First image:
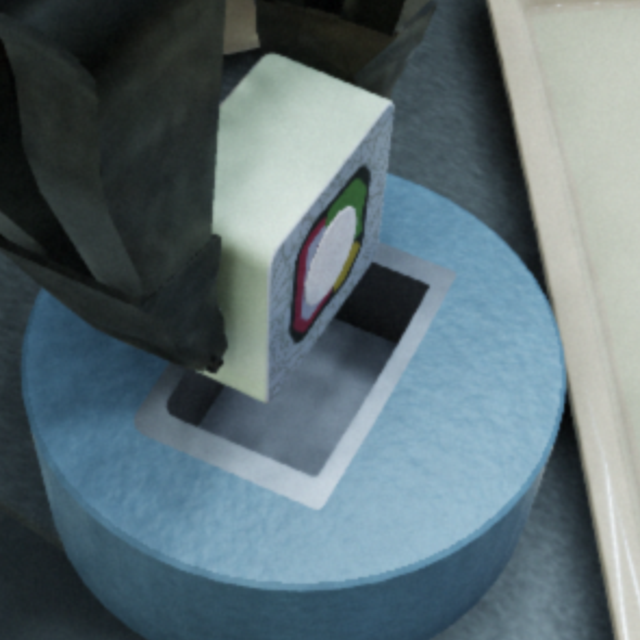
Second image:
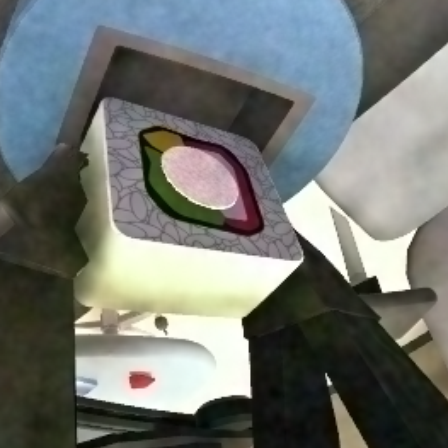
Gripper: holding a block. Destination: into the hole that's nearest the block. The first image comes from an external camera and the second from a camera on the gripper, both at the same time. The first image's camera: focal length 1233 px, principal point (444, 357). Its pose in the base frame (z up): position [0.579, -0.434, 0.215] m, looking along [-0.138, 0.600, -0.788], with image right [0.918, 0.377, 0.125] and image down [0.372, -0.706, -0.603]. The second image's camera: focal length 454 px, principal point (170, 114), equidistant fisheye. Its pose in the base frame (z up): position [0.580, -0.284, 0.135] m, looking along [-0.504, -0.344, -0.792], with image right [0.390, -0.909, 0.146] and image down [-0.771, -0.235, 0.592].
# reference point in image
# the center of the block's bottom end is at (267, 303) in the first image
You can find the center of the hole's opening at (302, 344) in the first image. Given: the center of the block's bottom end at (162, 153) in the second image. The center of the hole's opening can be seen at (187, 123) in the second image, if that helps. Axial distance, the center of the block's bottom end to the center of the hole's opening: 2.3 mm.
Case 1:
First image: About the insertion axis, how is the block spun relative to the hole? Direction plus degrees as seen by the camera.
CW 2.0°
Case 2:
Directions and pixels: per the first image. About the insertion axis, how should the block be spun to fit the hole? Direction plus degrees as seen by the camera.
CCW 2.0°
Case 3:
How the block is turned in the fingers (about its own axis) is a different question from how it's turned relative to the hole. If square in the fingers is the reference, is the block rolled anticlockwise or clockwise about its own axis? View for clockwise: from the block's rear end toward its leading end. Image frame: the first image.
anticlockwise
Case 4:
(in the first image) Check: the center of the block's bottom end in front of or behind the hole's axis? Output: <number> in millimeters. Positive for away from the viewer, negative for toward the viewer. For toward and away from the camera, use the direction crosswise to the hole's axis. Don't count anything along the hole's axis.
6.2
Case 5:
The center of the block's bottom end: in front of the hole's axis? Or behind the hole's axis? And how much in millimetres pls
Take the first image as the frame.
behind, 6.2 mm
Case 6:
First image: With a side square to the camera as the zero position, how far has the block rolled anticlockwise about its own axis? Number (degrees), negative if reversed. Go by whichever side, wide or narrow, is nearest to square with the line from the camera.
-28.4
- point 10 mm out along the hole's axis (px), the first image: (304, 304)
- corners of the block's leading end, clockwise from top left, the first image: (265, 209), (376, 257), (269, 410), (148, 354)
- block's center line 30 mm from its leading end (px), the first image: (270, 169)
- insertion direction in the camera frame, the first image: [-0.13, 0.60, 0.79]
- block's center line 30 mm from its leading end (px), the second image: (186, 263)
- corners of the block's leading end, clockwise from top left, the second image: (103, 93), (252, 138), (209, 199), (71, 168)
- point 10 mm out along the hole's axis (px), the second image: (196, 153)
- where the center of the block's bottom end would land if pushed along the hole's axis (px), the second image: (161, 146)
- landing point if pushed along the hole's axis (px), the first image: (267, 312)
